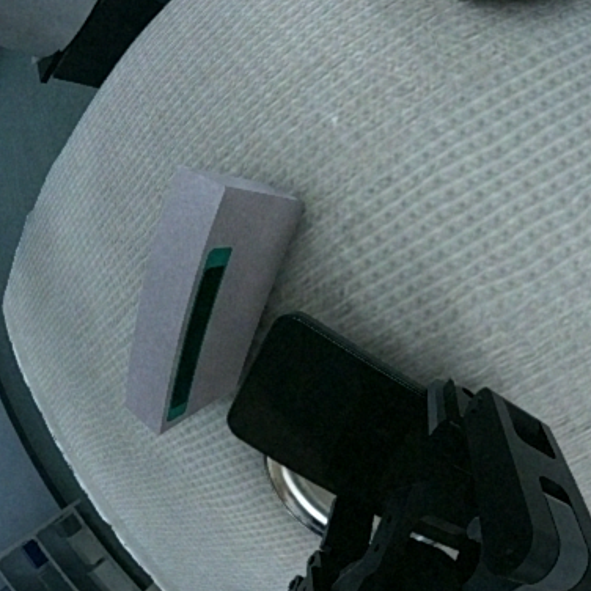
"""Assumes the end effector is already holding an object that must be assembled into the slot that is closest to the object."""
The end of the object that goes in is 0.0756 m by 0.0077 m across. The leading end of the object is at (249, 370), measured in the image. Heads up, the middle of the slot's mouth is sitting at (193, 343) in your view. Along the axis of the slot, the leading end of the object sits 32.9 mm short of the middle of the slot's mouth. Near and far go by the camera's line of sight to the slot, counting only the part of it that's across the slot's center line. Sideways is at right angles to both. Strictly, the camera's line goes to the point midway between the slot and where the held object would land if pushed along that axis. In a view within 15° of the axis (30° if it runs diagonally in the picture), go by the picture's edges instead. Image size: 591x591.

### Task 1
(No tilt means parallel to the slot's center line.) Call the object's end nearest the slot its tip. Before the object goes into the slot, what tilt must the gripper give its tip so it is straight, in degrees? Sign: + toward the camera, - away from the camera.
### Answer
-12.5°

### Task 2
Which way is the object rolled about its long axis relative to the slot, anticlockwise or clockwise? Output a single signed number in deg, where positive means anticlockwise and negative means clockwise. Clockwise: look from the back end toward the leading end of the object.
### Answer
+0.8

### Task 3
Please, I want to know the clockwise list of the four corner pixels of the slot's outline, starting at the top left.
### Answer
(206, 267), (225, 265), (186, 401), (170, 410)

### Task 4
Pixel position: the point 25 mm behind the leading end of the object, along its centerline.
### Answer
(296, 400)

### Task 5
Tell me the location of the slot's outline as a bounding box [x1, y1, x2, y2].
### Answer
[170, 265, 225, 410]

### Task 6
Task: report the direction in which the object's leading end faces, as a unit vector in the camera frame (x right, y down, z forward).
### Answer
[-0.85, -0.53, -0.07]

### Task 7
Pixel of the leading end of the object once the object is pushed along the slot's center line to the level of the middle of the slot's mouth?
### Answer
(197, 334)
